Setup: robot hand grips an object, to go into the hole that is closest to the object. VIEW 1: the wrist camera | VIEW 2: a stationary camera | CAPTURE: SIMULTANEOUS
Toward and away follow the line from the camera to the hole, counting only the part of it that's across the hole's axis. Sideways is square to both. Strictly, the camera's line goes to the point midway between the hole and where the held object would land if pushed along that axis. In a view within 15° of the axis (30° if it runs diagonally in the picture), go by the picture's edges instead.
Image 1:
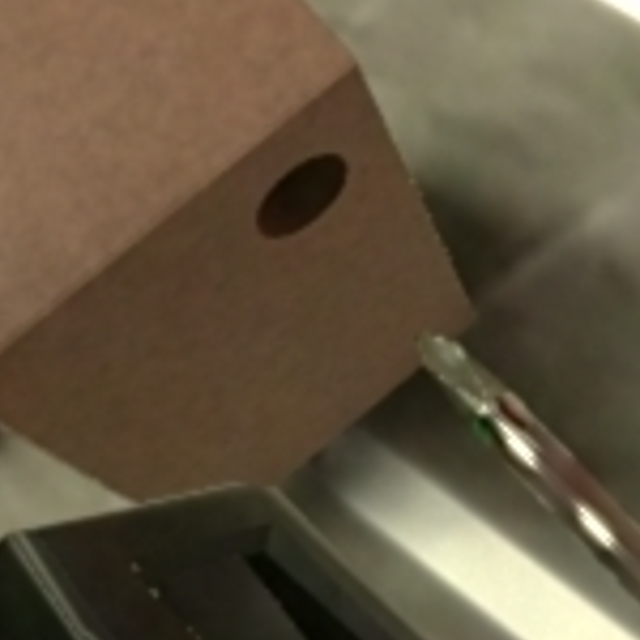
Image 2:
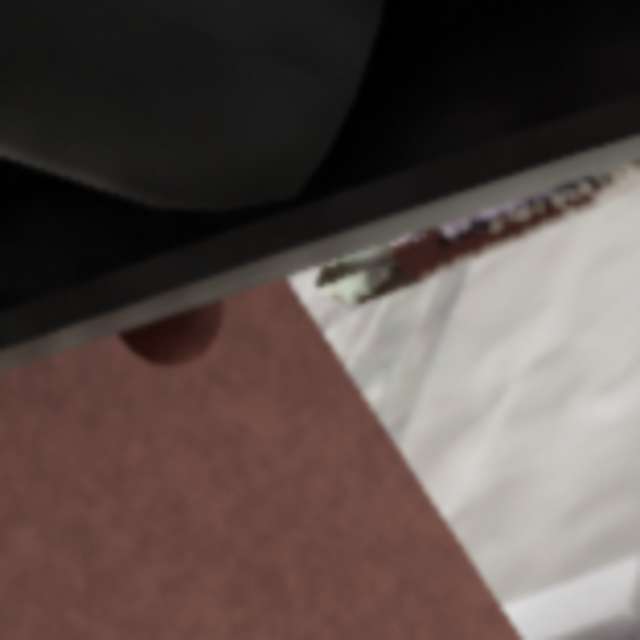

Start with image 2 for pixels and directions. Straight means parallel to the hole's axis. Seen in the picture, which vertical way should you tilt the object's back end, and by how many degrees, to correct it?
Down, 2.7°
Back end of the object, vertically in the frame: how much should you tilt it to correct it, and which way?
2.7°, down
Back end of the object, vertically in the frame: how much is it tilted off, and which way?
2.7°, up
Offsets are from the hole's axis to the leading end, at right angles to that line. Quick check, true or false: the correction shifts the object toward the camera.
True
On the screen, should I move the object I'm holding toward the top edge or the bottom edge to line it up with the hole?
top
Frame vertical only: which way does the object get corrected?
Toward the top
